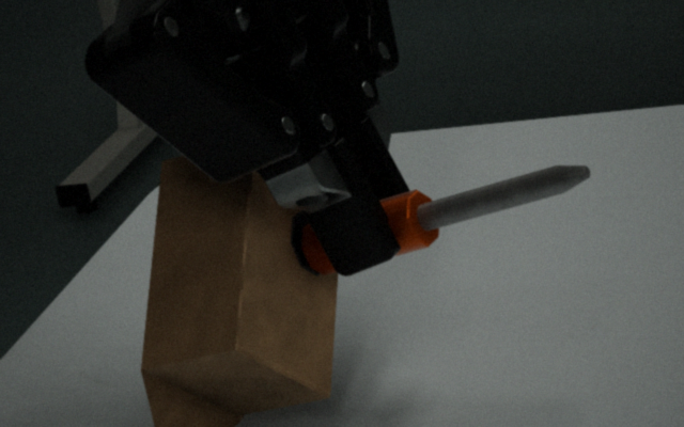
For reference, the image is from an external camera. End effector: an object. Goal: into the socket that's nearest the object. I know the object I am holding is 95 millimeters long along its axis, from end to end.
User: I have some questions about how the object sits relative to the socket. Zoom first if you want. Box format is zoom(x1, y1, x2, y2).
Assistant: zoom(200, 140, 460, 400)
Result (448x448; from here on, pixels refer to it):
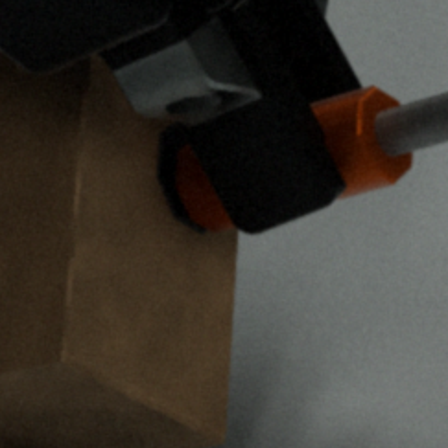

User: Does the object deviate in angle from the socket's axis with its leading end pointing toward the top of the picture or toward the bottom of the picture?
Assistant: Down

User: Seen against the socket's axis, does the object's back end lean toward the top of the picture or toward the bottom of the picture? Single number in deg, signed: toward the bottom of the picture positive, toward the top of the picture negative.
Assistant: -2

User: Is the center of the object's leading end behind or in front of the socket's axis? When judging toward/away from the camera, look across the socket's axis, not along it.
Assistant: In front

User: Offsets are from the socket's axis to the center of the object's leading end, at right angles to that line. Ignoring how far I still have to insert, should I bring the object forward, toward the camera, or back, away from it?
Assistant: I should bring it back.

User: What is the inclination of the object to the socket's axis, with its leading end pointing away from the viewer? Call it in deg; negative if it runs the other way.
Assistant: 1

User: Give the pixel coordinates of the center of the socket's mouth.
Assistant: x=191, y=175

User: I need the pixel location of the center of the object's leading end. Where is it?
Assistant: x=201, y=186

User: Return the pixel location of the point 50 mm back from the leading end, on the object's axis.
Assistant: x=437, y=119

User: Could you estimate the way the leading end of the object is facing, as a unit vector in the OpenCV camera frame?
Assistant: [-0.79, 0.23, 0.57]

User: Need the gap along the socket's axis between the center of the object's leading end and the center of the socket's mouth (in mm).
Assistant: 2 mm

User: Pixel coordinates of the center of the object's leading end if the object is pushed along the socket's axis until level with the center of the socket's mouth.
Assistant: x=190, y=188
